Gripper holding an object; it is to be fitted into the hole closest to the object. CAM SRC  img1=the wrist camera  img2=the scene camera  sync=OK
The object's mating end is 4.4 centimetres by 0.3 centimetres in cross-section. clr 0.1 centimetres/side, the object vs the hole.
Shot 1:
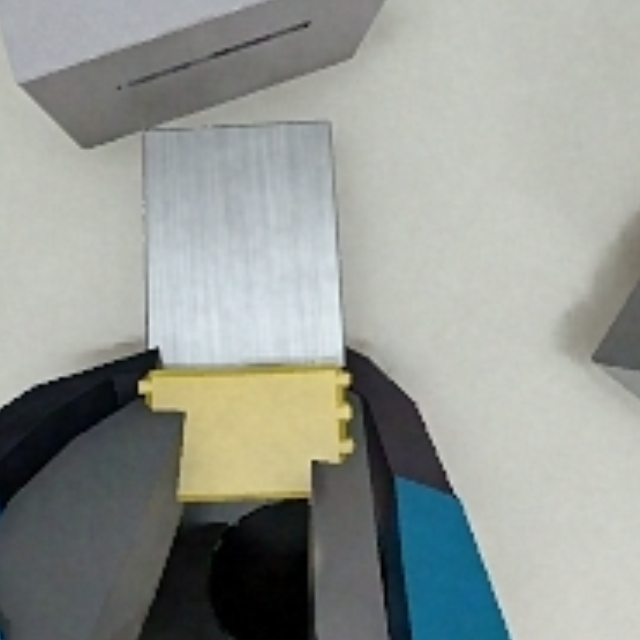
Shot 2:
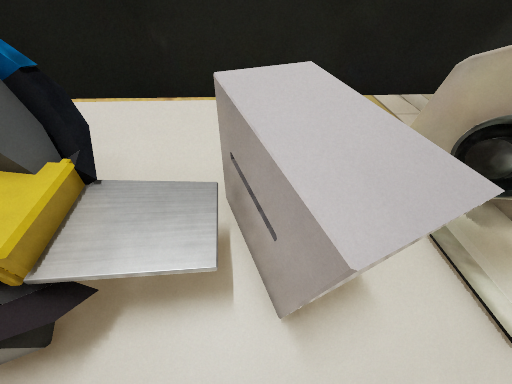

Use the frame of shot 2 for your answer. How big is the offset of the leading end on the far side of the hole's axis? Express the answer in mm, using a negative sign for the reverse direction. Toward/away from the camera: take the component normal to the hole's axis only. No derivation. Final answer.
10
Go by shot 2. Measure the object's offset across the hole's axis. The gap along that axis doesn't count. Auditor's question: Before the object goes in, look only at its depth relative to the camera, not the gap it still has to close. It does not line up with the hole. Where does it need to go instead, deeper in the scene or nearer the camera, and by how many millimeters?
Nearer the camera, 10 mm
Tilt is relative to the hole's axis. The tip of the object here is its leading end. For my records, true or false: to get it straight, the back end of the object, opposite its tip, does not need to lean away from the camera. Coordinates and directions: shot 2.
True
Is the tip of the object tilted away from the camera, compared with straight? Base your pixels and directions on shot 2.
No
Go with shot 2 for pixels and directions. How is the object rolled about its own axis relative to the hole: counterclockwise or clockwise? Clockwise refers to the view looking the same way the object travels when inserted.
counterclockwise
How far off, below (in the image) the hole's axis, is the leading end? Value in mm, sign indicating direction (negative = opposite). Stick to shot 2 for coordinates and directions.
7
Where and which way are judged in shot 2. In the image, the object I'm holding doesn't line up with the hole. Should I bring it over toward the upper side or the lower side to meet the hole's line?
upper
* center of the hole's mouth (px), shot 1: [214, 55]
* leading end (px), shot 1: [236, 125]
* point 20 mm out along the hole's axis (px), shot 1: [244, 139]
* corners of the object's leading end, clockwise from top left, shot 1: [146, 128], [327, 118], [327, 122], [148, 132]
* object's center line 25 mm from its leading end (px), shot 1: [240, 231]
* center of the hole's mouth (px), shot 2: [249, 190]
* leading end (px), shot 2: [218, 218]
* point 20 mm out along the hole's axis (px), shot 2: [200, 206]
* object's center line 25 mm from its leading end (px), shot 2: [155, 220]
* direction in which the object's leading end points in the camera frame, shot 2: [0.98, 0.01, 0.20]
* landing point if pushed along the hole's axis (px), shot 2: [249, 208]
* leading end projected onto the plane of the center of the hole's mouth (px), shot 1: [216, 69]
